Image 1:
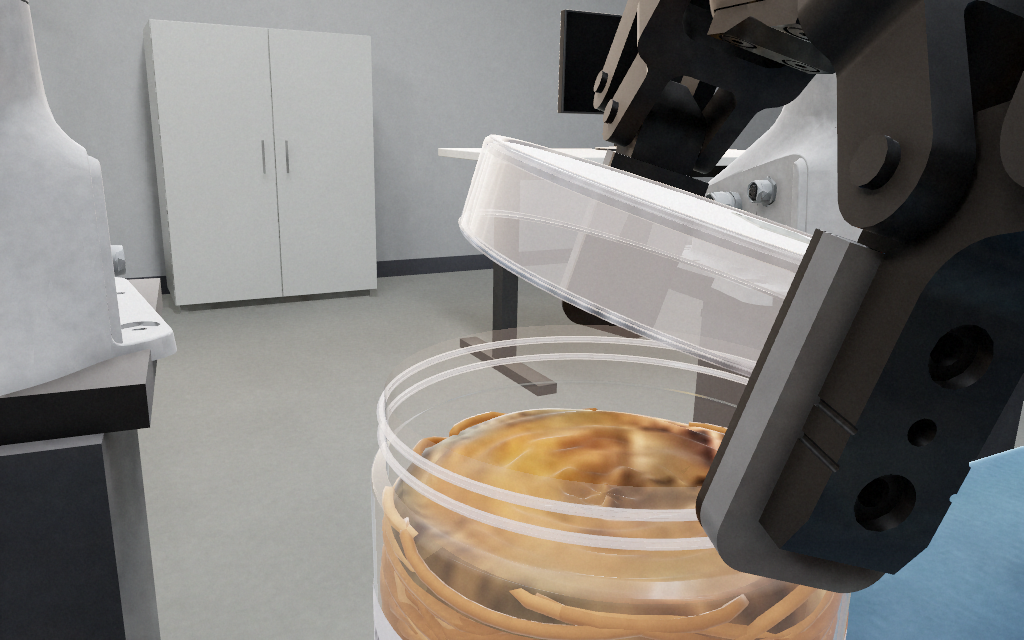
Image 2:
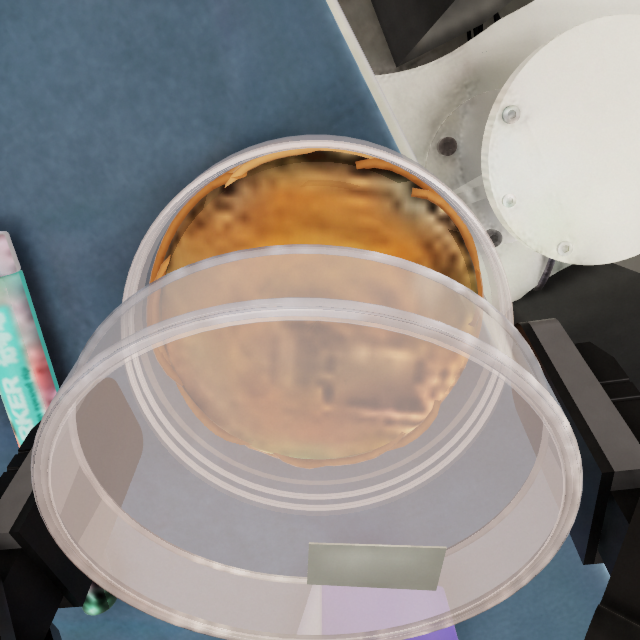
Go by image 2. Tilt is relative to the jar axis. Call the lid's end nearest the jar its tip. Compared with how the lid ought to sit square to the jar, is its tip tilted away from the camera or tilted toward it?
Toward it

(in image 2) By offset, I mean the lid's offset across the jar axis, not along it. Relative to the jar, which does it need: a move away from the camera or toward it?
toward

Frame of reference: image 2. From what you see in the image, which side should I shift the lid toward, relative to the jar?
The right

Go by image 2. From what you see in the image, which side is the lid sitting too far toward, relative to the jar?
The left
